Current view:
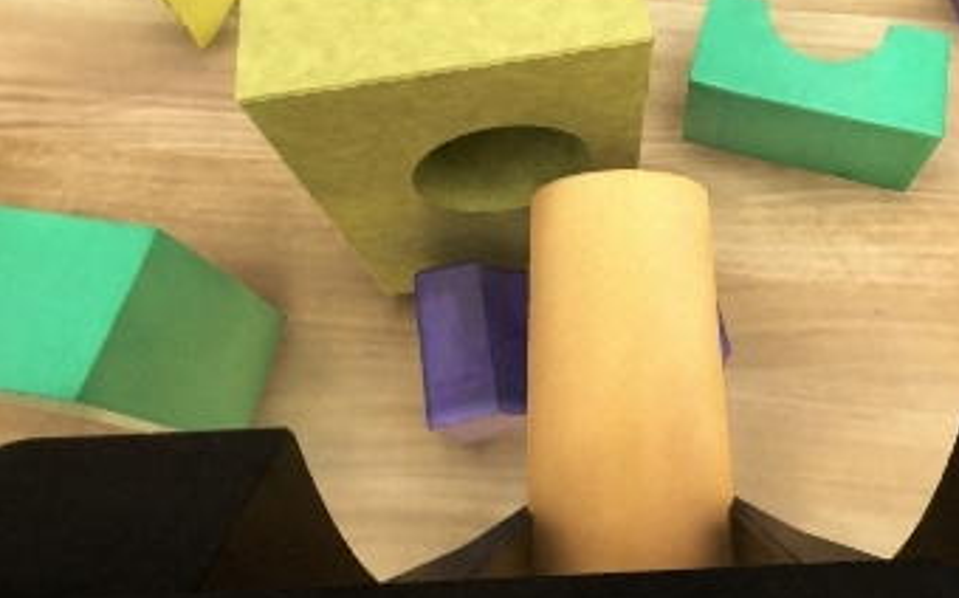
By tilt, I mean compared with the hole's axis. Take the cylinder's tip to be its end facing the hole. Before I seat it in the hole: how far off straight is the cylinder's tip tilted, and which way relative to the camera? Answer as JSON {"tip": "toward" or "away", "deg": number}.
{"tip": "toward", "deg": 7}
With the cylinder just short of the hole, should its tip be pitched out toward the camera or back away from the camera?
Back away from the camera
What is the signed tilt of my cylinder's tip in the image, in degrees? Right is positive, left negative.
10°
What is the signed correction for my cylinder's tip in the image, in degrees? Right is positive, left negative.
-10°
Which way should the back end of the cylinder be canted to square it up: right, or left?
It should be canted right.
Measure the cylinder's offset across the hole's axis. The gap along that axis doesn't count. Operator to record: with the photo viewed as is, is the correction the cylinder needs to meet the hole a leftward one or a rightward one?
Leftward
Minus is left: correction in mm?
-24.4 mm
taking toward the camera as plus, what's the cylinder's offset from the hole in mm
+6.5 mm
